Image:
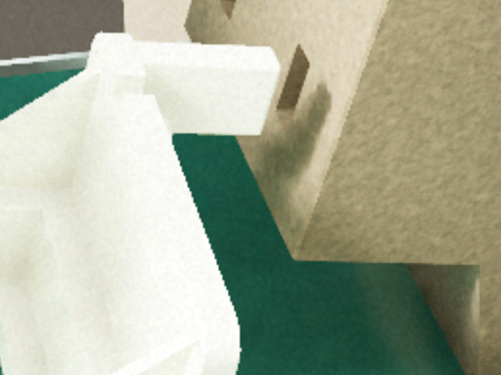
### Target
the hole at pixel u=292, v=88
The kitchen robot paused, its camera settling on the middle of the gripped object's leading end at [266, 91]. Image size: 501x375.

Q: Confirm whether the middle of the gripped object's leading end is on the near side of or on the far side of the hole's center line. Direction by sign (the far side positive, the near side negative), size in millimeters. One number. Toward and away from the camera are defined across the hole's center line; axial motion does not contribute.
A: -14
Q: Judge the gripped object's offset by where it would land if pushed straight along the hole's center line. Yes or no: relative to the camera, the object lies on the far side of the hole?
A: No
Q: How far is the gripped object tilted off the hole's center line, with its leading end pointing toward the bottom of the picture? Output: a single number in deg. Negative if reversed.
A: -1
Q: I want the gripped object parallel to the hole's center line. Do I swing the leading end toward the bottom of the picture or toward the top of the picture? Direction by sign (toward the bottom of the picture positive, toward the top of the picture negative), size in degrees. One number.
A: 1
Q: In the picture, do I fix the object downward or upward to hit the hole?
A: Fix it upward in the picture.
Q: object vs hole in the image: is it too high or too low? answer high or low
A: low
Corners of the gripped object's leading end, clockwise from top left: [272, 45], [283, 67], [261, 137], [251, 114]
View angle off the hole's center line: 66°
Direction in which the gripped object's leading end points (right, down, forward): [0.96, 0.06, 0.28]
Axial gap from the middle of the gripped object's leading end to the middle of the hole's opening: 10 mm
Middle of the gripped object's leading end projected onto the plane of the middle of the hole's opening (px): [332, 95]
